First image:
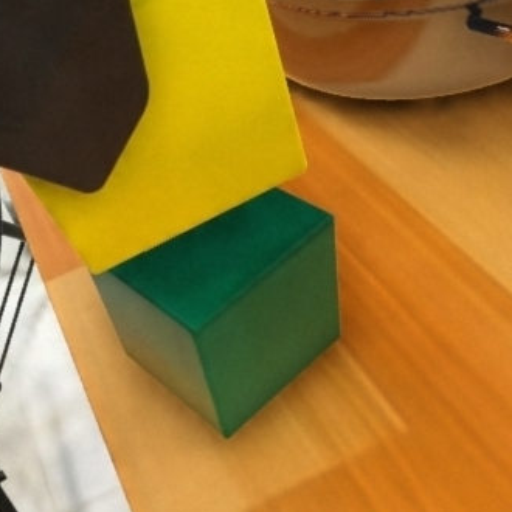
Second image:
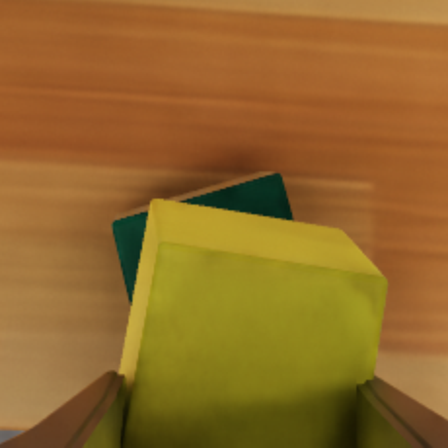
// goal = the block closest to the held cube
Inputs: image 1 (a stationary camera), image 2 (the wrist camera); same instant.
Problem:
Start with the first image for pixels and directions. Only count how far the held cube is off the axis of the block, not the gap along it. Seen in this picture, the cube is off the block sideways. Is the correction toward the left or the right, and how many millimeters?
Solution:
Toward the right, 1.9 mm

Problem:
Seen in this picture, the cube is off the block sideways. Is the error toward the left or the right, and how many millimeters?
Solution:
Toward the left, 1.9 mm

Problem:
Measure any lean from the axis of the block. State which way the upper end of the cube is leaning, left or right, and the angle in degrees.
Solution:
Left, 8 degrees

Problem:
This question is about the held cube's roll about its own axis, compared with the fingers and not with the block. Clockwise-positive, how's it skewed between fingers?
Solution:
+10°

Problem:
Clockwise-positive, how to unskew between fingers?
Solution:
-10°

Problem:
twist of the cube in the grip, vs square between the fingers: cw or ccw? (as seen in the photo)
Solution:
cw

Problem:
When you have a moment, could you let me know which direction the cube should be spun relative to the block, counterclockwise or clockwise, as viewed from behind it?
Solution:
Counterclockwise

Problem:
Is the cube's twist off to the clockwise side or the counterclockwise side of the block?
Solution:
clockwise

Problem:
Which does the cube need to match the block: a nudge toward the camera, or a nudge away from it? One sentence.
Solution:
It needs a nudge away from the camera.

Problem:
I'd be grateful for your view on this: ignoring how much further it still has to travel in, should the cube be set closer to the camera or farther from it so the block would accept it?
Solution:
farther

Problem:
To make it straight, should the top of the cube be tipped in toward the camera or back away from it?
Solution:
It should be tipped 5 degrees back away from the camera.

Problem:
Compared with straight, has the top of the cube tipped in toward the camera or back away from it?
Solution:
It has tipped 5 degrees in toward the camera.
